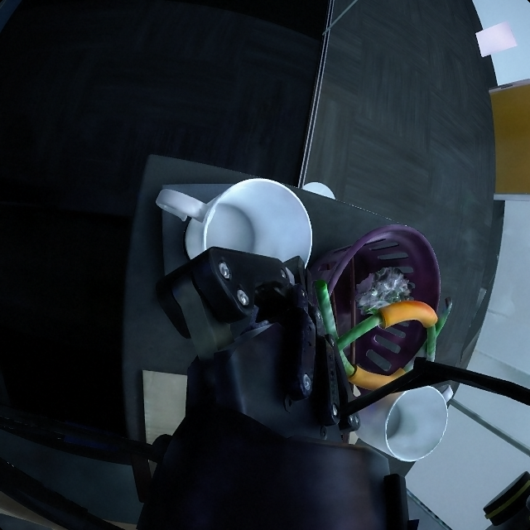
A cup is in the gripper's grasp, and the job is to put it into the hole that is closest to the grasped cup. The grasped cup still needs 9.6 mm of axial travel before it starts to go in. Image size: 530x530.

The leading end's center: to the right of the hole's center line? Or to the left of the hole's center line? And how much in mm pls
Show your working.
Leading end at (220, 239), hole at (218, 242)
Gap along the axis ≈ 9.6 mm
Pushed straight in, it lands at (218, 238)
Its miss has a component of 0.8 px to the right
Scale that way ≈ 1.07 px/mm
Offset = 0.8 / 1.07 = 0.7 mm
Answer: 0.7 mm right
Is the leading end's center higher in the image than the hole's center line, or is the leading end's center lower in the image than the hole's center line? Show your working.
Leading end at (220, 239), hole at (218, 242)
Gap along the axis ≈ 9.6 mm
Pushed straight in, it lands at (218, 238)
Its miss has a component of 3.7 px toward the top of the picture
Scale that way ≈ 1.08 px/mm
Offset = 3.7 / 1.08 = 3.4 mm
Answer: Higher
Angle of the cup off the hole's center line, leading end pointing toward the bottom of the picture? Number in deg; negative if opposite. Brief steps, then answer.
Leading end at (220, 239)
50 mm back along its center line: (242, 239)
If it were straight, that would be at (228, 244)
The difference has a component of 3.8 px toward the top of the picture
At about 1.42 px/mm, that's 3.8 / 1.42 = 2.7 mm
Its back end leans asin(2.7 / 50) = 3° that way, so its leading end points toward the bottom of the picture
Answer: 3
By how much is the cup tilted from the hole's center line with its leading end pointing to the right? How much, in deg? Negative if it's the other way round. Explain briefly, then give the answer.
Leading end at (220, 239)
50 mm back along its center line: (242, 239)
If it were straight, that would be at (228, 244)
The difference has a component of 14.4 px to the right
At about 1.4 px/mm, that's 14.4 / 1.4 = 10.3 mm
Its back end leans asin(10.3 / 50) = 12° that way, so its leading end points to the left
Answer: -12
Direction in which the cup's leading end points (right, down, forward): [-0.48, -0.10, 0.87]
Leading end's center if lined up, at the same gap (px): (219, 243)
